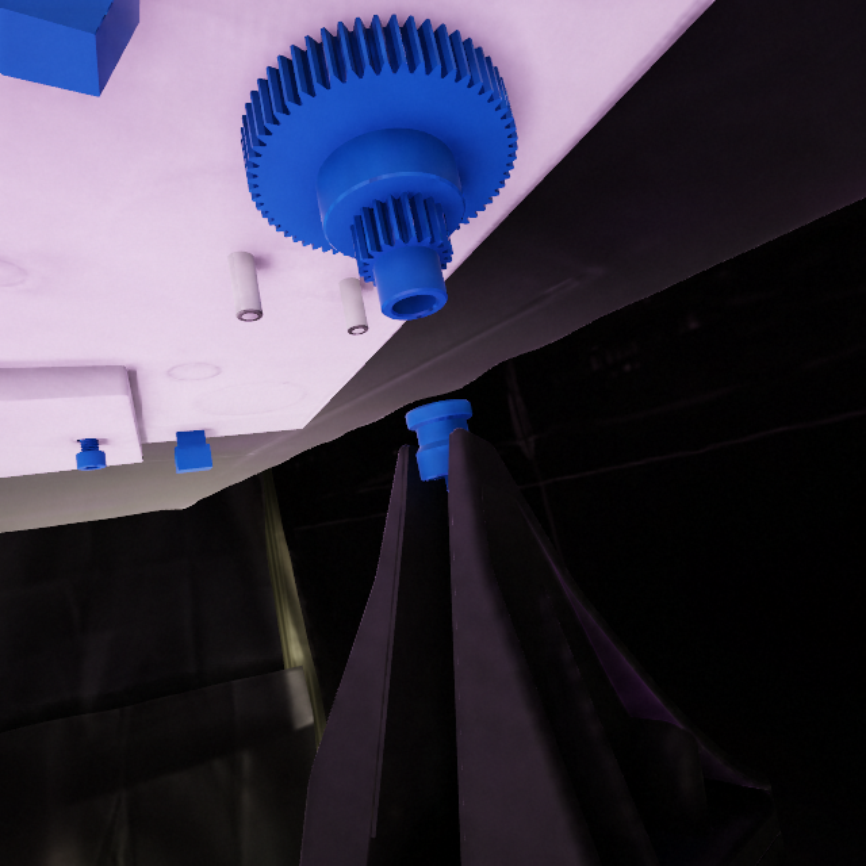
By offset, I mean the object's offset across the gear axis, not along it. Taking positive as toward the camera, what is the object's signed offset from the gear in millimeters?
-1.7 mm
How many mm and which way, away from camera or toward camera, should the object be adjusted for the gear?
1.7 mm toward the camera.
